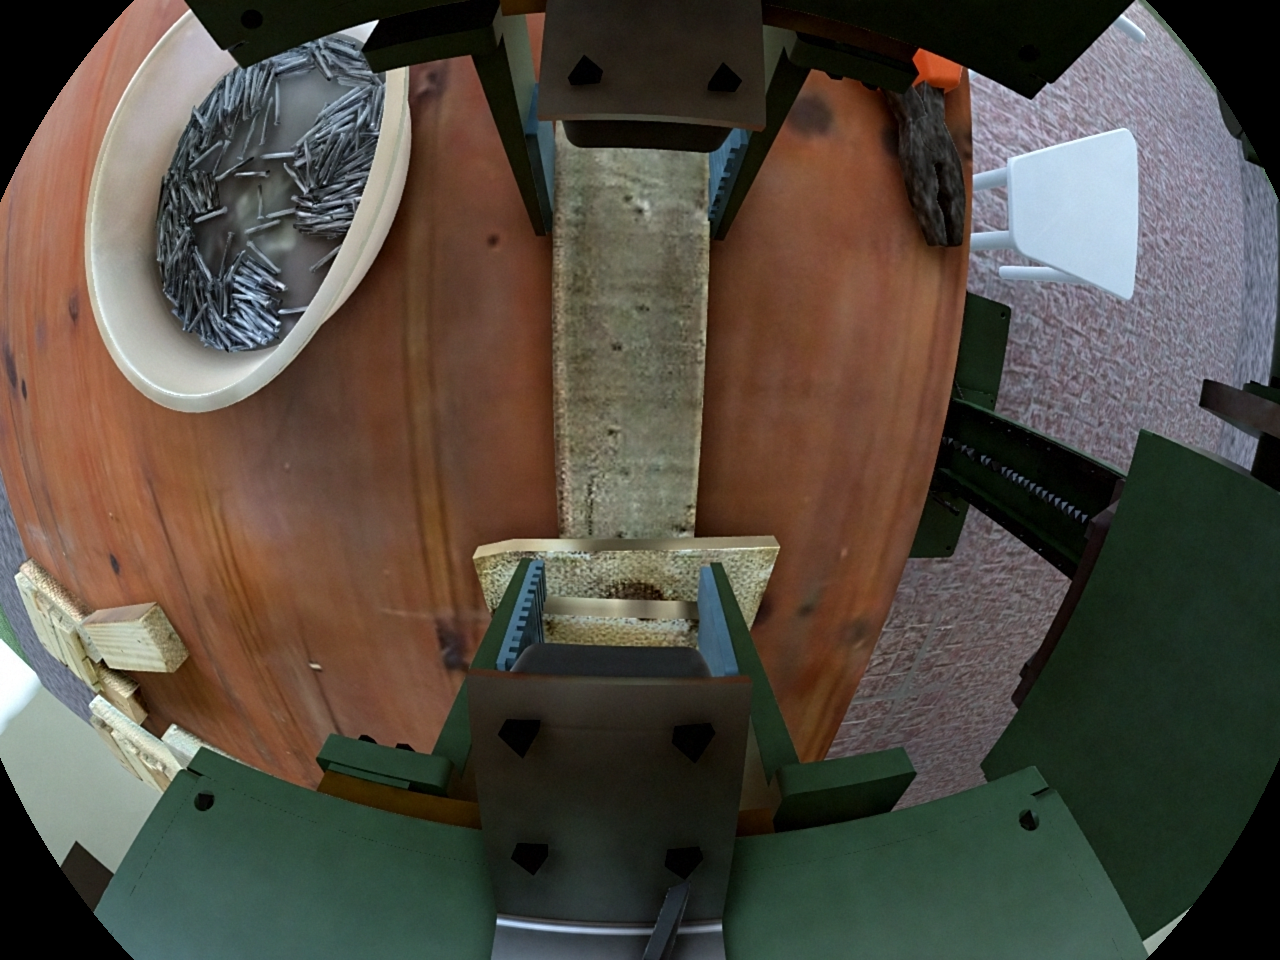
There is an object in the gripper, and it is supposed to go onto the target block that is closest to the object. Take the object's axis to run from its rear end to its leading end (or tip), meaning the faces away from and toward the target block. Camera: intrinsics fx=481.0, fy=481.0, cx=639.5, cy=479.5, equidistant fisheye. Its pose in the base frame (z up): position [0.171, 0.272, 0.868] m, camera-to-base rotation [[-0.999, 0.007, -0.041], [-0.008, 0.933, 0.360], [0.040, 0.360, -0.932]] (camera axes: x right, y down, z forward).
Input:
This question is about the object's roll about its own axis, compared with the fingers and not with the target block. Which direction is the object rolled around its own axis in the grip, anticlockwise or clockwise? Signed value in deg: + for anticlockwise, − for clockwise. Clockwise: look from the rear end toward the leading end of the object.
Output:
-1

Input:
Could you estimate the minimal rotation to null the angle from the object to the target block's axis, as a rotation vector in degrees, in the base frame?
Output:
[5, -1, 0]

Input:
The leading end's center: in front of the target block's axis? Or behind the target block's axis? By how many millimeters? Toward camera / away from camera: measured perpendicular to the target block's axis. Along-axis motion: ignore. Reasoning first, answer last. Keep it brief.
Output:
Leading end at (619, 617), target block at (626, 610)
Gap along the axis ≈ 14.9 mm
Pushed straight on, it lands at (619, 592)
Its miss has a component of 18.5 px toward the viewer
Scale that way ≈ 2.28 px/mm
Offset = 18.5 / 2.28 = 8.1 mm
Answer: in front, 8.1 mm

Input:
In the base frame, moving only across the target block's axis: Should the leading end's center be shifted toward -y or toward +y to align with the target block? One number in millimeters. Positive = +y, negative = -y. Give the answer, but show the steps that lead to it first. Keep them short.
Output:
Move to the right ≈ 2.4 mm, along [-1.00, -0.01, 0.00]
Move away from the viewer ≈ 8.1 mm, along [-0.01, 1.00, 0.00]
y: 2.4 × -0.01 + 8.1 × 1.0 = 8.1 mm
Answer: 8.1

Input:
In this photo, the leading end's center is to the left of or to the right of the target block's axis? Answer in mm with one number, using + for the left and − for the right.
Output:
2.4

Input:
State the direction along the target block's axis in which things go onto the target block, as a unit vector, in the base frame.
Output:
[0.00, 0.00, -1.00]

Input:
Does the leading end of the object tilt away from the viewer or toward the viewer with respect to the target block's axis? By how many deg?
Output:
toward, 5°

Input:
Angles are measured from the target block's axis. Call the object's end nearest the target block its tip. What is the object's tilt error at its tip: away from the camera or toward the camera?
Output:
The tip is off by 5° toward the camera.
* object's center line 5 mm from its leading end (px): (619, 628)
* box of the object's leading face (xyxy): [542, 594, 699, 637]
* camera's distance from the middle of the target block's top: 17.4 cm
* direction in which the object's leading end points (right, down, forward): [-0.02, -0.45, 0.90]
